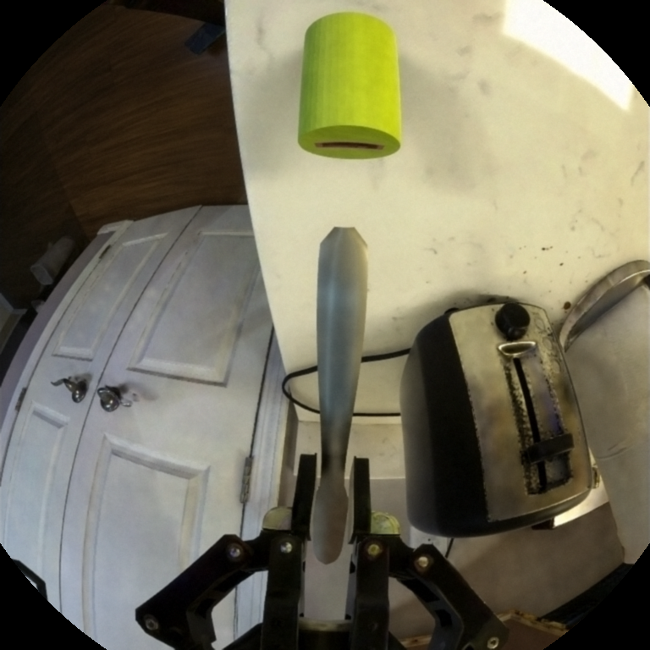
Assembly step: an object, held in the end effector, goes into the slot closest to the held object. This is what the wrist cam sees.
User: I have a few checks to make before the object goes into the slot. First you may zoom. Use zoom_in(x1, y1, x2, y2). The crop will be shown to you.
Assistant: zoom_in(240, 80, 530, 370)
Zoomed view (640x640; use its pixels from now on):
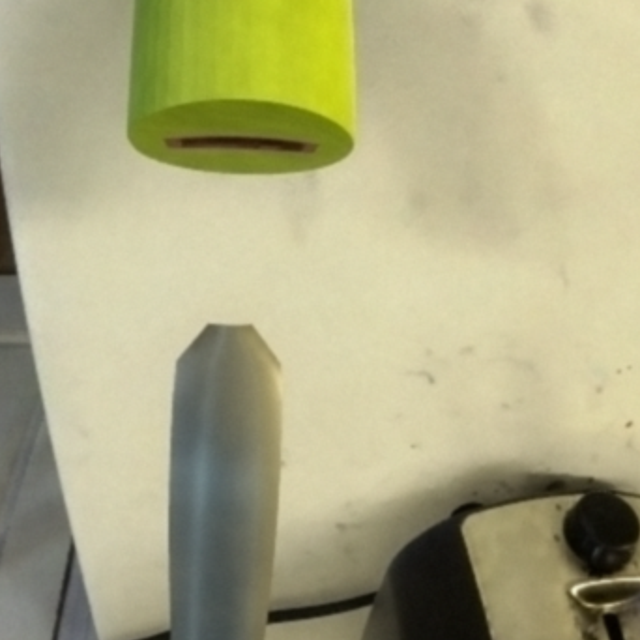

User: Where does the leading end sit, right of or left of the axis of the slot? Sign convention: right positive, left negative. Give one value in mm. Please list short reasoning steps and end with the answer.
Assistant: Leading end at [230, 323], slot at [241, 142]
Gap along the axis ≈ 28.5 mm
Pushed straight in, it lands at [235, 147]
Its miss has a component of 5.8 px left
Scale that way ≈ 6.63 px/mm
Offset = 5.8 / 6.63 = 0.9 mm
=> -0.9

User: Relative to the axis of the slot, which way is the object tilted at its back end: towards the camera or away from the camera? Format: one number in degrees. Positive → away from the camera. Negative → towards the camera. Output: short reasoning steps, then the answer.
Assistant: If it were straight, the object would be seen about 87° from end-on
It's seen about 86° from end-on
Its back end leans 87 - 86 = 1° towards the camera, so its leading end points away from the camera
=> -1

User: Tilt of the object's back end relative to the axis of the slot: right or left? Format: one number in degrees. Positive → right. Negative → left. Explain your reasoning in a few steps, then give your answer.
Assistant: Leading end at [230, 323]
30 mm back along its center line: [223, 514]
If it were straight, that would be at [222, 514]
The difference has a component of 1.1 px right
At about 6.28 px/mm, that's 1.1 / 6.28 = 0.2 mm
Its back end leans asin(0.2 / 30) = 0° that way
=> 0
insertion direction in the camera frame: [0.03, -0.95, -0.30]
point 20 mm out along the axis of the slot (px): [238, 266]
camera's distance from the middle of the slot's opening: 9.6 cm
